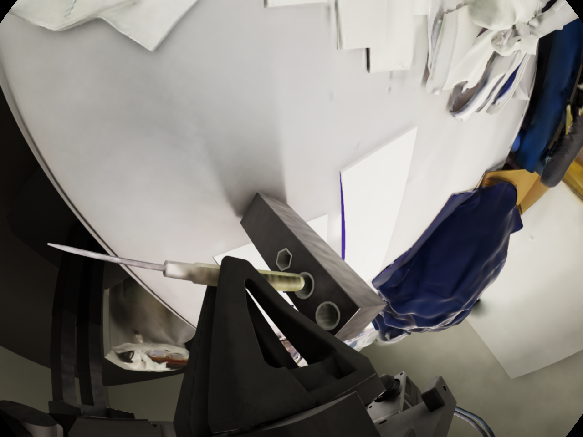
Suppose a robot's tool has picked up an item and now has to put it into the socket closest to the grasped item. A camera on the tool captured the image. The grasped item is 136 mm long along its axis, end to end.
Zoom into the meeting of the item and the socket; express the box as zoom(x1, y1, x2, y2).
zoom(250, 240, 350, 340)
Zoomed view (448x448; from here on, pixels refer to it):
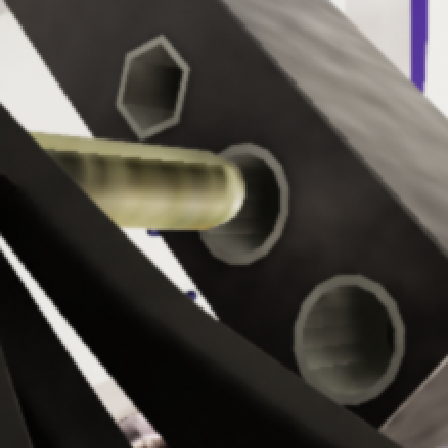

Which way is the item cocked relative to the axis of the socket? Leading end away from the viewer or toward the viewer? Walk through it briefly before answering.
If it were straight, the item would be seen about 42° from end-on
It's seen about 39° from end-on
Its tail end leans 42 - 39 = 3° toward the viewer, so its leading end points away from the viewer
So: Away

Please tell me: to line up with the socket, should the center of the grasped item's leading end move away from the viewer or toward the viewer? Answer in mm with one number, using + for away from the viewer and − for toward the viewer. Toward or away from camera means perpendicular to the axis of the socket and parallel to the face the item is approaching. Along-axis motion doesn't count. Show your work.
Leading end at (226, 192), socket at (240, 203)
Gap along the axis ≈ 5.7 mm
Pushed straight in, it lands at (252, 193)
Its miss has a component of 11.3 px toward the viewer
Scale that way ≈ 5.15 px/mm
Offset = 11.3 / 5.15 = 2.2 mm
So: 2.2

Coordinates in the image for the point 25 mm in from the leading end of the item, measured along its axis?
(98, 183)

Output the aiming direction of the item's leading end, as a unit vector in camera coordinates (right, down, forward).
[0.66, 0.24, 0.71]

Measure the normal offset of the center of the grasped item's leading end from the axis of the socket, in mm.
2.7 mm
